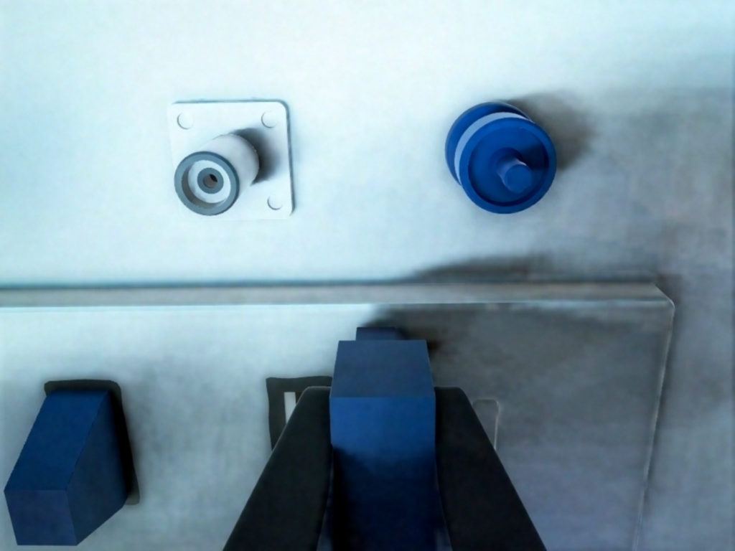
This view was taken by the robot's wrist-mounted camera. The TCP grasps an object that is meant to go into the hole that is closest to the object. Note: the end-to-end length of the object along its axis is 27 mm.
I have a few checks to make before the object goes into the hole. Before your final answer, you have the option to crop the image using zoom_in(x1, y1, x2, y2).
zoom_in(140, 121, 570, 551)
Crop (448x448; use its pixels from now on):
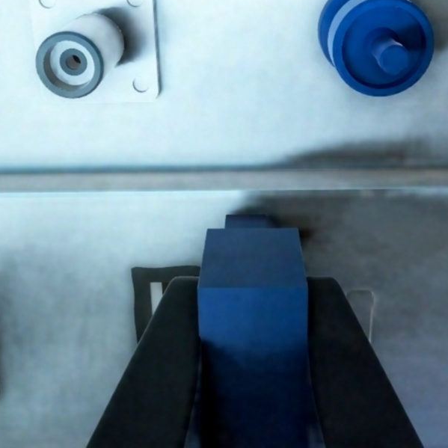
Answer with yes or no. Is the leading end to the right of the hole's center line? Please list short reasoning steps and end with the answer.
Leading end at (253, 266), hole at (185, 333)
Gap along the axis ≈ 1.4 mm
Pushed straight in, it lands at (253, 262)
Its miss has a component of 61.9 px to the right
Scale that way ≈ 6.52 px/mm
Offset = 61.9 / 6.52 = 9.5 mm
Final answer: Yes
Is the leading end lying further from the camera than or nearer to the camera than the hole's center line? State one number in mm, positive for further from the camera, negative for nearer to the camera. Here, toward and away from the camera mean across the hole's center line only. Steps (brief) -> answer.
Leading end at (253, 266), hole at (185, 333)
Gap along the axis ≈ 1.4 mm
Pushed straight in, it lands at (253, 262)
Its miss has a component of 76.3 px nearer to the camera
Scale that way ≈ 5.62 px/mm
Offset = 76.3 / 5.62 = 13.6 mm
Final answer: -13.6
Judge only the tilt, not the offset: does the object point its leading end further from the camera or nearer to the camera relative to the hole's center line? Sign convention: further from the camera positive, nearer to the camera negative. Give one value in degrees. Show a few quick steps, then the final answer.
If it were straight, the object would be seen about 30° from end-on
It's seen about 26° from end-on
Its back end leans 30 - 26 = 4° nearer to the camera, so its leading end points further from the camera
Final answer: 4
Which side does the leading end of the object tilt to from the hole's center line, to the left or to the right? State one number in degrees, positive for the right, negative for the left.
1
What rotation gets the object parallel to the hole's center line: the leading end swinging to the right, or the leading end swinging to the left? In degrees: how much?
1 degree left
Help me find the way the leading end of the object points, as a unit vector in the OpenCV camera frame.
[0.02, -0.29, 0.96]
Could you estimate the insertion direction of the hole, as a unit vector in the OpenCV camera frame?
[0.02, -0.35, 0.94]
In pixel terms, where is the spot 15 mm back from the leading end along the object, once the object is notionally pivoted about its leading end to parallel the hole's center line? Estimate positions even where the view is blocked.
(253, 325)
